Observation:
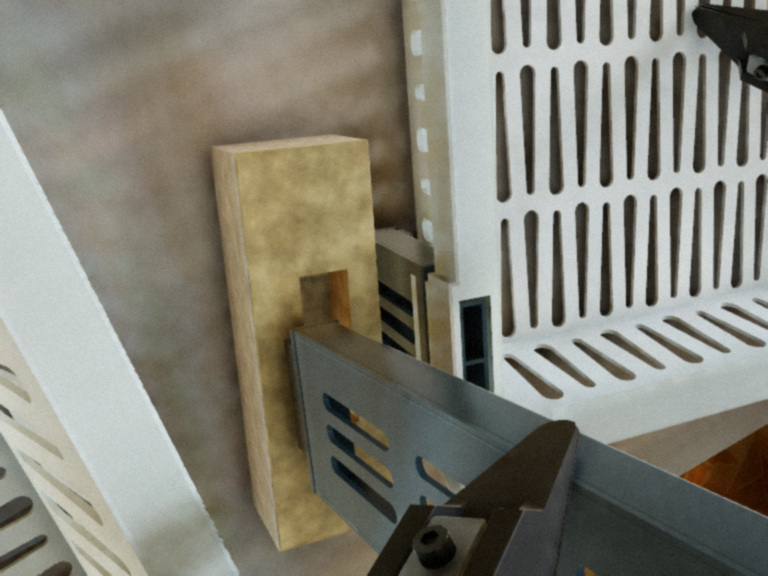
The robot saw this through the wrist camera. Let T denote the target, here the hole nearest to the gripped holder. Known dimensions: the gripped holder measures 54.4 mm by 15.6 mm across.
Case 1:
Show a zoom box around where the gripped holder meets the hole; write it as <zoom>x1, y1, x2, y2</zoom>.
<zoom>130, 156, 550, 576</zoom>
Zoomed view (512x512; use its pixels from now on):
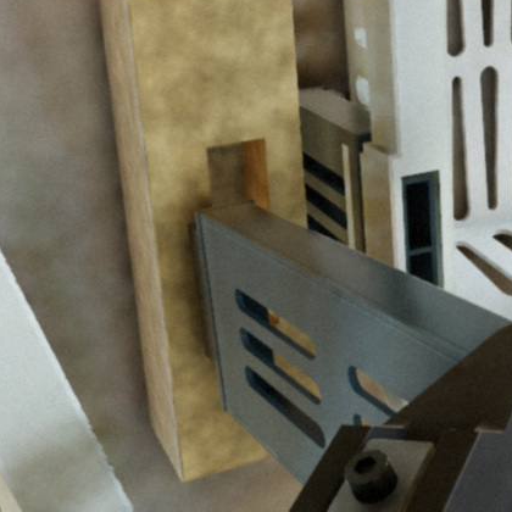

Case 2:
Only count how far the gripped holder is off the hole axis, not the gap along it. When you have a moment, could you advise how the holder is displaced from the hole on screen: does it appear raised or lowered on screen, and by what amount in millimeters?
Lowered, 12.2 mm

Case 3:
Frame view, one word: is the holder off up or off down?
down

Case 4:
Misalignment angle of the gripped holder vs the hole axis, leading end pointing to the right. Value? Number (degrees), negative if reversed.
-3

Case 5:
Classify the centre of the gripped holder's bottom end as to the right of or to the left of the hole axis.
Left

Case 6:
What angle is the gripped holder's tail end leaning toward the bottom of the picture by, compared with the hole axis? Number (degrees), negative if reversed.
-4

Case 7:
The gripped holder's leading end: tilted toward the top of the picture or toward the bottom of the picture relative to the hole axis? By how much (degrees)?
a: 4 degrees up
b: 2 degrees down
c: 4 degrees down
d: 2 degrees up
c
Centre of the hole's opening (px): (244, 238)
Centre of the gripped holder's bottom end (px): (211, 287)
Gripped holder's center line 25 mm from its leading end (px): (246, 312)
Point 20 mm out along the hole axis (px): (269, 260)
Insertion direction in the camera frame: [-0.40, -0.22, 0.89]
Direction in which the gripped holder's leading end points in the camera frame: [-0.45, -0.14, 0.88]
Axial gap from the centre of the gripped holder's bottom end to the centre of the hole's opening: 2.0 mm
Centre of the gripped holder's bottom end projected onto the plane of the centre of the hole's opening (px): (209, 284)
